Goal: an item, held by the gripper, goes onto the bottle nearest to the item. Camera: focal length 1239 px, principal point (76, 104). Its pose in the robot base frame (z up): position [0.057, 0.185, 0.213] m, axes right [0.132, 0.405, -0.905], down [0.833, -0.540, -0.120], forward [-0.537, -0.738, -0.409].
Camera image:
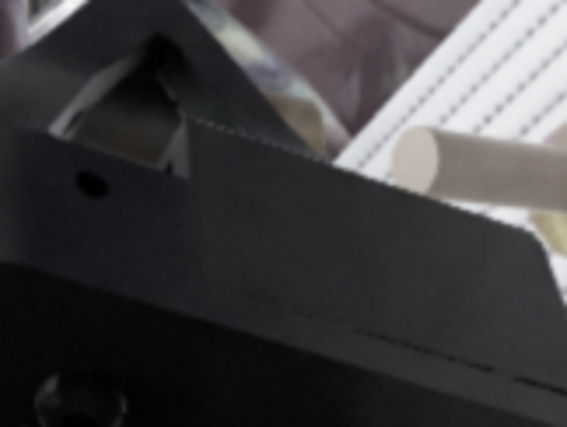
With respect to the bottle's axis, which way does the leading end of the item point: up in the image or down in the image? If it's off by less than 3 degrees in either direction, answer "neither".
Down
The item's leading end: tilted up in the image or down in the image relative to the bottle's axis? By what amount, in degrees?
Down, 4.7 degrees
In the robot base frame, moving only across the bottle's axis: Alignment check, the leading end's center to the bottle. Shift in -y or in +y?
-y
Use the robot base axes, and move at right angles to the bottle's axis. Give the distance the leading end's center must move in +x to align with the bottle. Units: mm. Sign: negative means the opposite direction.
-3
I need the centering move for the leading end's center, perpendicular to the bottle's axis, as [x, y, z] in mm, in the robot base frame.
[-3.1, -3.7, 0.0]
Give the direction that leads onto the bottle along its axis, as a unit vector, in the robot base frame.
[0.00, 0.00, -1.00]
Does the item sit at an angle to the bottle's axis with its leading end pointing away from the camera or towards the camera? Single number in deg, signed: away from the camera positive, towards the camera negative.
-5.1
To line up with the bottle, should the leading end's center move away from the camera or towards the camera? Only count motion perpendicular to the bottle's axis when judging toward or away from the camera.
Away
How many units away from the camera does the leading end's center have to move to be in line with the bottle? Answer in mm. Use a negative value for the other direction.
5
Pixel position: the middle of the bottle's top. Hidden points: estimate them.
(413, 161)
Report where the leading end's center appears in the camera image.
(299, 149)
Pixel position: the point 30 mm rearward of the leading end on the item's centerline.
(119, 109)
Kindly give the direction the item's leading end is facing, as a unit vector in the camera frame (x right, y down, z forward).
[0.92, 0.20, 0.32]
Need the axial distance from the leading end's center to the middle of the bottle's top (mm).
26 mm
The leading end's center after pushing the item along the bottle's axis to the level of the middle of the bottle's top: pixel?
(432, 166)
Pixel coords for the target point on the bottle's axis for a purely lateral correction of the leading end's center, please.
(282, 144)
